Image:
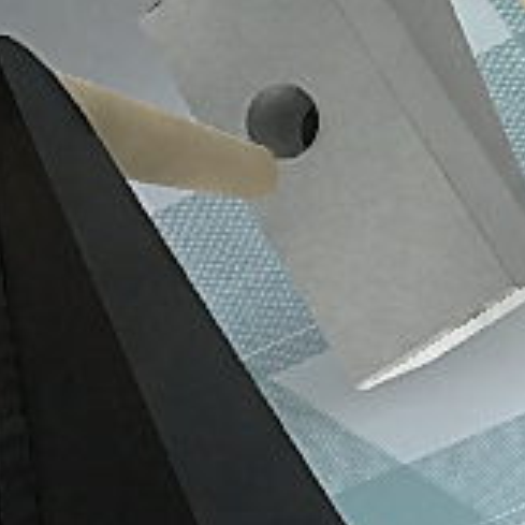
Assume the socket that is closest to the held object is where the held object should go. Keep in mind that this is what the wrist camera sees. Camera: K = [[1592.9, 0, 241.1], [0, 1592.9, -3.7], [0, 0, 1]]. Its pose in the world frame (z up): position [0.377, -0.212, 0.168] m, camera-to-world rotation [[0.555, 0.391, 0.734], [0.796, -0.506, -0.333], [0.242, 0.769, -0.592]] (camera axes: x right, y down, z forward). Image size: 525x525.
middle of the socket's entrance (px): [282, 121]
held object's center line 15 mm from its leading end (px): [177, 152]
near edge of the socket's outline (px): [318, 126]
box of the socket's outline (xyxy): [246, 83, 319, 159]
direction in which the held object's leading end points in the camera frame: [0.34, 0.19, 0.92]
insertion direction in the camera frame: [0.32, 0.13, 0.94]
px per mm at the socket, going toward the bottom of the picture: 11.9
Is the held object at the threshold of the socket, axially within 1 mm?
no
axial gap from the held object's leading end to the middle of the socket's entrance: 0.017 m
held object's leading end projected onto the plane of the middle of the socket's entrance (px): [317, 178]
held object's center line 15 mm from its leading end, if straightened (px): [182, 167]
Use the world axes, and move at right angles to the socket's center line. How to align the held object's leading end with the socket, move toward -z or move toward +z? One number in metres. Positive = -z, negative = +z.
0.005
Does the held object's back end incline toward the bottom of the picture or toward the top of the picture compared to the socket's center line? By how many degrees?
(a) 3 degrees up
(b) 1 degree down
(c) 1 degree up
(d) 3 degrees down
a
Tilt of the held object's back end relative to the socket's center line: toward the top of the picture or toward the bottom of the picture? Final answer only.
up
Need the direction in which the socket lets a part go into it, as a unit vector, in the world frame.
[0.92, -0.13, -0.38]
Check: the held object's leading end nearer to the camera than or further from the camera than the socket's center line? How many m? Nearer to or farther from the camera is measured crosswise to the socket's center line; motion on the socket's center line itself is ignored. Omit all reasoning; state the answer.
0.004 m nearer
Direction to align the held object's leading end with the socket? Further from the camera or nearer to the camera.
further
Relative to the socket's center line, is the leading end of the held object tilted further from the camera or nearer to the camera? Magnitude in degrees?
2 degrees nearer
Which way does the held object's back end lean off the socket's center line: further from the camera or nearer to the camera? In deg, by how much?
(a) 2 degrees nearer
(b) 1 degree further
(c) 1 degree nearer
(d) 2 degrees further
d
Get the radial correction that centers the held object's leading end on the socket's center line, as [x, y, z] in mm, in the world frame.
[-2.2, -0.5, -5.2]
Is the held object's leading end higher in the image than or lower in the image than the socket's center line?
lower
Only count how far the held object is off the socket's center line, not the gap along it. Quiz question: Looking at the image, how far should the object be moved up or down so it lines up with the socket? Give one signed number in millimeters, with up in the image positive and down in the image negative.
+4 mm
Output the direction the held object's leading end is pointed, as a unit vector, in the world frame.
[0.94, -0.13, -0.32]
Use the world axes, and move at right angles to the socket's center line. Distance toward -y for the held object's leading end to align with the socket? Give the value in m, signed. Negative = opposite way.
0.001
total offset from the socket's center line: 0.006 m
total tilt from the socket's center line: 4 degrees
